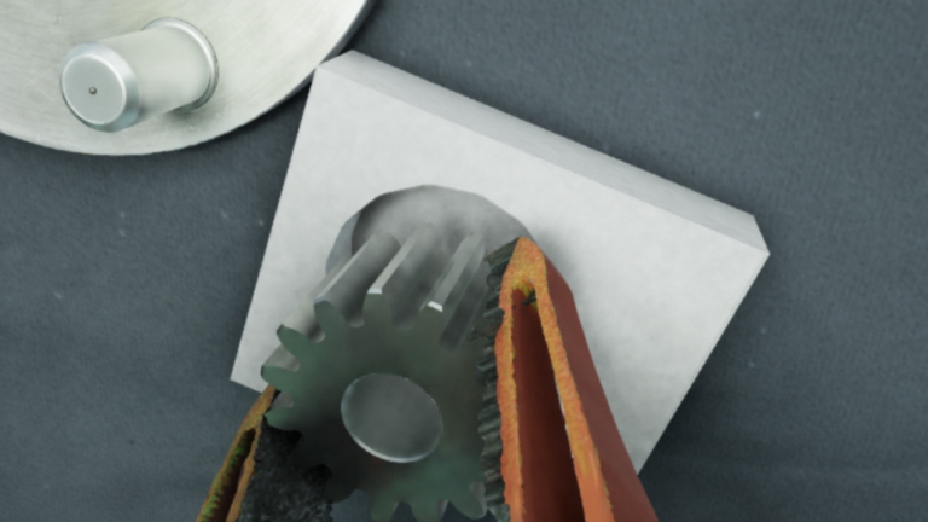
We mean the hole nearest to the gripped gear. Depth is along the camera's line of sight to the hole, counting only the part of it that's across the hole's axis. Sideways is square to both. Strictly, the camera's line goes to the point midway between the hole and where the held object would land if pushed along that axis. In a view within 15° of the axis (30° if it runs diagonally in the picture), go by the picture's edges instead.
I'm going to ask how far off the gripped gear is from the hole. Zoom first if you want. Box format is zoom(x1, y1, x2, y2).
zoom(220, 30, 710, 520)
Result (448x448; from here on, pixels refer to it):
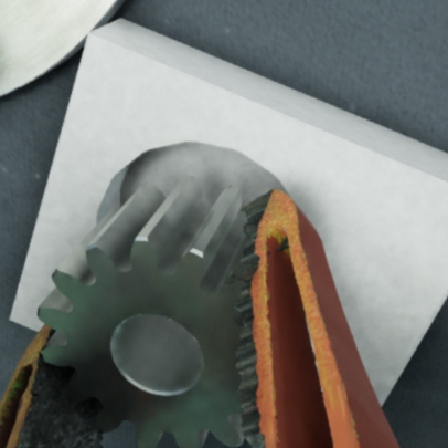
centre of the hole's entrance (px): (199, 245)
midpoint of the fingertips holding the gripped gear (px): (184, 292)
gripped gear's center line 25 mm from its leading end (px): (157, 353)
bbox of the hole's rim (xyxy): [96, 141, 306, 337]
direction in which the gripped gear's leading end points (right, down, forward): [0.24, -0.41, 0.88]
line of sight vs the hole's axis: 29 degrees
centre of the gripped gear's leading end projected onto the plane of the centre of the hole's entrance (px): (206, 261)

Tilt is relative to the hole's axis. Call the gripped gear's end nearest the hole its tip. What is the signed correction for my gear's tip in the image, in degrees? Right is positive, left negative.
-2°

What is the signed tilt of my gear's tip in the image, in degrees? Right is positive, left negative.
2°

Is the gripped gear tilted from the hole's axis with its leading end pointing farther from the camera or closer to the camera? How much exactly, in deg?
closer, 3 degrees

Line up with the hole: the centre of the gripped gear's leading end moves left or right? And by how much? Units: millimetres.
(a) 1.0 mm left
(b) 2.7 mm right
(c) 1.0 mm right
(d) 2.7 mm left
d

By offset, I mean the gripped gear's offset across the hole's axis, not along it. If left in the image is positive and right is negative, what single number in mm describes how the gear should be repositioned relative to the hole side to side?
+2.7 mm

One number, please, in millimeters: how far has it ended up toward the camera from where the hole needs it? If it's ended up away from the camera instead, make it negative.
-2.4 mm

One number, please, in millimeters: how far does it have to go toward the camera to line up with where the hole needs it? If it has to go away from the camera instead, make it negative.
+2.4 mm
